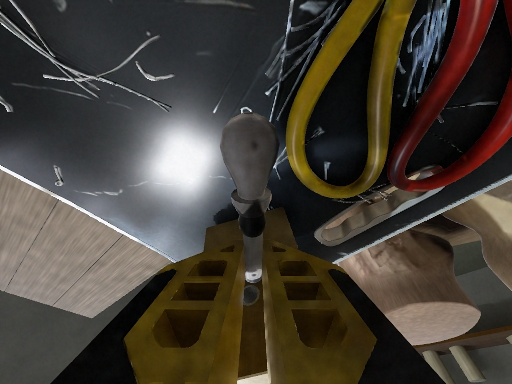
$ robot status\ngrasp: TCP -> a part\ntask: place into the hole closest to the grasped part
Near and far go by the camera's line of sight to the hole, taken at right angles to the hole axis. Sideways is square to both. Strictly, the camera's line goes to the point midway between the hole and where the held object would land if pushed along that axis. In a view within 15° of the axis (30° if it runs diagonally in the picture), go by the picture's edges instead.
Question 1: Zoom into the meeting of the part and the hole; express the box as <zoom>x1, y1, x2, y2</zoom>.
<zoom>220, 230, 320, 330</zoom>
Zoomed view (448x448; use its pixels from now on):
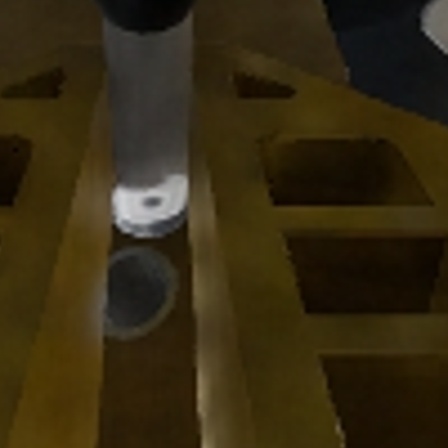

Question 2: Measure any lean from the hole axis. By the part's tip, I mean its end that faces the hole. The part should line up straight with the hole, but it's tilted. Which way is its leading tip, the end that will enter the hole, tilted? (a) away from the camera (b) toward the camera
a
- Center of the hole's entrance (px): (131, 290)
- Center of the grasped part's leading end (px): (152, 221)
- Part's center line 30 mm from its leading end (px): (149, 56)
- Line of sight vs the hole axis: 30°
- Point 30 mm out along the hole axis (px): (52, 154)
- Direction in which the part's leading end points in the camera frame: [0.00, 0.80, 0.60]
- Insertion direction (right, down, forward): [0.25, 0.78, 0.57]
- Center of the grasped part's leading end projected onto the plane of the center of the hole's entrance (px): (176, 269)
